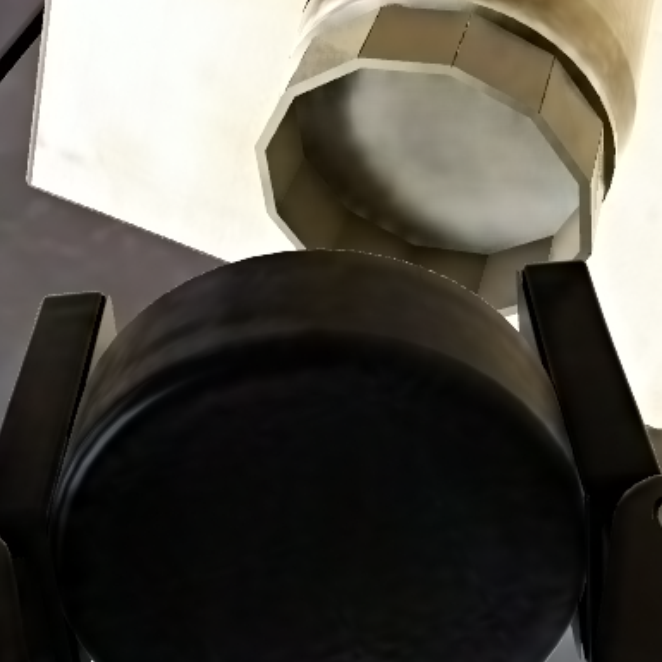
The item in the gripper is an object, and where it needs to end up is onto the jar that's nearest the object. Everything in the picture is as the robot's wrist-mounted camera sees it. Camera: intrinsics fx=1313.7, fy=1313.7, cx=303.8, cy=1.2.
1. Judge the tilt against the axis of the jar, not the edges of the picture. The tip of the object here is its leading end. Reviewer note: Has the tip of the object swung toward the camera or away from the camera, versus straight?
The tip has swung 18° away from the camera.
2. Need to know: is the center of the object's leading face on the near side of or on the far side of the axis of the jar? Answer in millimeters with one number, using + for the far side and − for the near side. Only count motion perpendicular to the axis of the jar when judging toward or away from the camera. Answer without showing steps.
0
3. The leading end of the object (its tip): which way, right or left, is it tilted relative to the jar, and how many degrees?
Left, 14°
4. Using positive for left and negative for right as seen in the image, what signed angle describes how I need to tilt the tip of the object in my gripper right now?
-14°
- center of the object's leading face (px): (318, 454)
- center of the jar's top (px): (418, 199)
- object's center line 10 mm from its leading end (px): (319, 527)
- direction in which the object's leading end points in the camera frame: [0.01, -0.35, 0.94]
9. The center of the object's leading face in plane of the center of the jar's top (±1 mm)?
no
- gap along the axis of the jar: 39 mm
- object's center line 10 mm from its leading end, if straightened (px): (287, 541)
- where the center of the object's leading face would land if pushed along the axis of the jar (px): (414, 196)
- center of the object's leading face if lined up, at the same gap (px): (324, 459)
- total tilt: 23°
